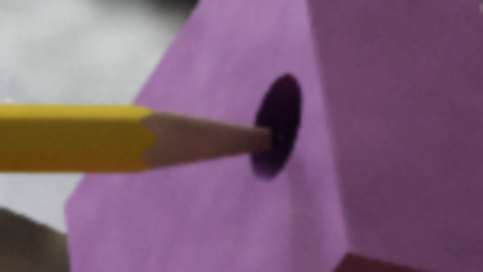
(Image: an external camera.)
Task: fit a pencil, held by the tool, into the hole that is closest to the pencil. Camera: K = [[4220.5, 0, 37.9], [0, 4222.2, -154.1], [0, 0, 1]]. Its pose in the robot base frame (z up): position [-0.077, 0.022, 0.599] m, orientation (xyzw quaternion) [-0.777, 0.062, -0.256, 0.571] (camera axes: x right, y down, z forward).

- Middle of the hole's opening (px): (276, 128)
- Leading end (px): (281, 140)
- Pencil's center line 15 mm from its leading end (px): (151, 140)
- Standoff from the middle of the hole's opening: 1.4 mm
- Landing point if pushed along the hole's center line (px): (292, 142)
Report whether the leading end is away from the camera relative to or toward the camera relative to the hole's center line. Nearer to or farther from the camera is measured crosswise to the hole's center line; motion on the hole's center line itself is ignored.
Toward
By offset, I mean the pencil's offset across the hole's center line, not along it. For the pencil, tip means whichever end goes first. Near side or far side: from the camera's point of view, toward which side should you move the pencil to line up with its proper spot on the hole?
Far side
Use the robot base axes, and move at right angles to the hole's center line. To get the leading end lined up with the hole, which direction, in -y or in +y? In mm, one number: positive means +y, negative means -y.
5.3
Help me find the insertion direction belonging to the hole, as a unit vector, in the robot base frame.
[0.99, -0.14, 0.00]
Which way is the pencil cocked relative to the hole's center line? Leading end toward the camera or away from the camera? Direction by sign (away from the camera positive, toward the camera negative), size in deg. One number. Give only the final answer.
-1
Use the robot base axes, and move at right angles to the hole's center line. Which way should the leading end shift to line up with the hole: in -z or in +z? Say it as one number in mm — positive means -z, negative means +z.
0.4
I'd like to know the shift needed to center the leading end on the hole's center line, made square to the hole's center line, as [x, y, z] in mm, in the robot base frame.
[0.8, 5.3, -0.4]
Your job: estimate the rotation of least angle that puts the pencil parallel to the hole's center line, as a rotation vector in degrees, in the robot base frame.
[2, 13, -2]
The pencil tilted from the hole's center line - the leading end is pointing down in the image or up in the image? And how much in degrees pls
13 degrees up
